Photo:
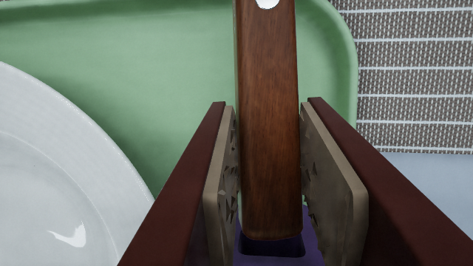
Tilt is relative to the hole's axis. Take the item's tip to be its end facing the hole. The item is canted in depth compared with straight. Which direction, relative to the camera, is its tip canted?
Toward the camera

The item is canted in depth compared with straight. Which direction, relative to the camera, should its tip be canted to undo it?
Away from the camera

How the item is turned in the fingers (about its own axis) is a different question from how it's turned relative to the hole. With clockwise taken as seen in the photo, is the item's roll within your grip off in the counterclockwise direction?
Yes

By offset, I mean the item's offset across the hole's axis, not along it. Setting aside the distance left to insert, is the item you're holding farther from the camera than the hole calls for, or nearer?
Nearer

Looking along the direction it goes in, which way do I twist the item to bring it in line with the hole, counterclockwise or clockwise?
Twist it 13° clockwise.

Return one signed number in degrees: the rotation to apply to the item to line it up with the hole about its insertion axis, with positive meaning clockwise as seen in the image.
13

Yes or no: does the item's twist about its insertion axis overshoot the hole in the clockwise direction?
No
